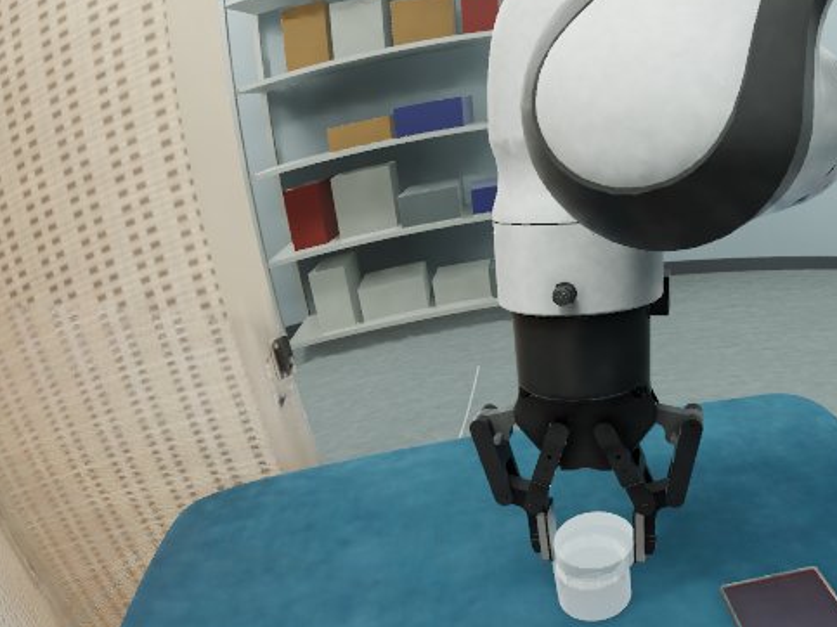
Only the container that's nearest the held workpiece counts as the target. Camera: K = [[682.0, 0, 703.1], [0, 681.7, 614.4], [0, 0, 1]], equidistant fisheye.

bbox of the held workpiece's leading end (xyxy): [555, 524, 636, 581]
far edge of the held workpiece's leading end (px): [592, 524]
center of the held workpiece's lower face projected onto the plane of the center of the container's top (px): [596, 557]
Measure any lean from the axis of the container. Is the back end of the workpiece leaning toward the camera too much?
Yes
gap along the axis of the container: 4.8 mm
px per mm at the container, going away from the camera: 0.9
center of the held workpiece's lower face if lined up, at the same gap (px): [589, 551]
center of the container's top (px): [590, 557]
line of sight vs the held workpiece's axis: 45.3 deg
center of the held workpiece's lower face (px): [595, 552]
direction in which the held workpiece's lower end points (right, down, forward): [-0.03, 0.64, 0.77]
